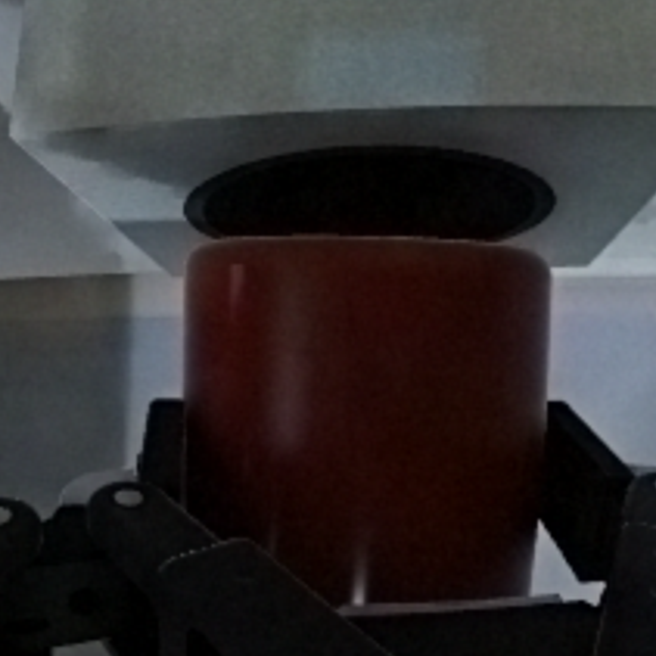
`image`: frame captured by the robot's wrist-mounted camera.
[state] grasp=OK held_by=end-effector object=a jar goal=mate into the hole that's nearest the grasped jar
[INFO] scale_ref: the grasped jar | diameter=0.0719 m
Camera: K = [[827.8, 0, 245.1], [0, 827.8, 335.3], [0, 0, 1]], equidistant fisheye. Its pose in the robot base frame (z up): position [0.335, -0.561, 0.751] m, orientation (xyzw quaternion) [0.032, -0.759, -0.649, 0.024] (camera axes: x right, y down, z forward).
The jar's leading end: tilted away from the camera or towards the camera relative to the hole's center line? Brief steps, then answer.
If it were straight, the jar would be seen about 75° from end-on
It's seen about 87° from end-on
Its tail end leans 87 - 75 = 12° away from the camera, so its leading end points towards the camera
Final answer: towards
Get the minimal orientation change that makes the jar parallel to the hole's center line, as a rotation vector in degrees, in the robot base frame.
[13, 0, 0]
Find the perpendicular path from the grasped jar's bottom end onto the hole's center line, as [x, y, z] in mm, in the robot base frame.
[-4.5, 16.7, 0.0]
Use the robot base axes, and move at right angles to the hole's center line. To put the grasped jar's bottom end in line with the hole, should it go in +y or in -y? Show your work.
Move right ≈ 0.5 mm, along [-0.97, -0.23, 0.00]
Move away from the camera ≈ 17.3 mm, along [-0.23, 0.97, 0.00]
y: 0.5 × -0.23 + 17.3 × 0.97 = 16.7 mm
Final answer: +y
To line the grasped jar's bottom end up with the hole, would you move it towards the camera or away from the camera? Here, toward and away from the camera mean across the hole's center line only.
away
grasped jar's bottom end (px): [368, 245]
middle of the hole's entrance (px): [369, 214]
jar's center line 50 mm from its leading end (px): [360, 495]
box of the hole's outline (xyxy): [202, 154, 535, 255]
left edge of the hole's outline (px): [206, 220]
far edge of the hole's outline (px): [370, 255]
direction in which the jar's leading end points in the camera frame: [0.02, -1.00, -0.06]
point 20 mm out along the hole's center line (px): [372, 303]
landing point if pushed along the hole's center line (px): [366, 189]
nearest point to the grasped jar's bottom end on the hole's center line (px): [371, 266]
